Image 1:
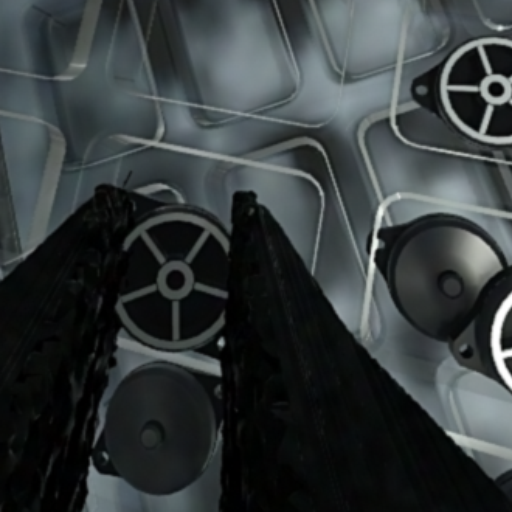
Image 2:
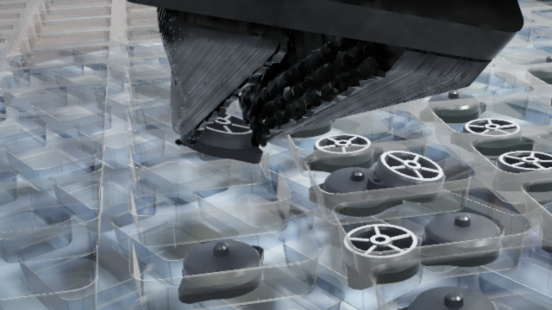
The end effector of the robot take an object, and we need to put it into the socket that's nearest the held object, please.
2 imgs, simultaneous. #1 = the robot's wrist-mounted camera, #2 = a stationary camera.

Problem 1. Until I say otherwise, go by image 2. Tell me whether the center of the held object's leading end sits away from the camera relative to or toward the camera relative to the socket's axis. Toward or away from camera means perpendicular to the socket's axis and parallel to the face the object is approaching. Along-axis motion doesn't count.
Toward

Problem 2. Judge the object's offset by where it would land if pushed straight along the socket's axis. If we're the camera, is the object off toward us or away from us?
toward us

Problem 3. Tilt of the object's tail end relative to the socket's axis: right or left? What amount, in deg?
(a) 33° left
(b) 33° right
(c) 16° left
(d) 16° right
d

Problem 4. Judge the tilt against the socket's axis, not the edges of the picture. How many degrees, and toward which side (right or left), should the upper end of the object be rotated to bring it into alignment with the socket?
16° to the left

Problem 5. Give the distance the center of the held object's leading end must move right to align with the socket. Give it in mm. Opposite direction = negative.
-3

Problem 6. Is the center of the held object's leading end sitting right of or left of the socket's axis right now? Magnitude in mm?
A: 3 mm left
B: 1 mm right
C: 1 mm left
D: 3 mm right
D

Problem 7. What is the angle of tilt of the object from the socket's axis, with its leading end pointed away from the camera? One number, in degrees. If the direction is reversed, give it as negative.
-1
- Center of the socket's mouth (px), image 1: (190, 230)
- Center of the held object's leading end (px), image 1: (176, 271)
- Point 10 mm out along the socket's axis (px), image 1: (173, 234)
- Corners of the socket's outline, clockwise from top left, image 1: (94, 127), (329, 174), (302, 350), (57, 284)
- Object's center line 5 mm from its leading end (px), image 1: (175, 277)
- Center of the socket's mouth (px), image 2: (208, 187)
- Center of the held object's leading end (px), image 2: (216, 144)
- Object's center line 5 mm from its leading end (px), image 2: (220, 126)
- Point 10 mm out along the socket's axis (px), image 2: (206, 152)
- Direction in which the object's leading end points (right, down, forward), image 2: [-0.23, 0.92, 0.32]
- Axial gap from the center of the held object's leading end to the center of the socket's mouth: 14 mm
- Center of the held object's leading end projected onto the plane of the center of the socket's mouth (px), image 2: (219, 192)
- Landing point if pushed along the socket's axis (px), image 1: (199, 261)
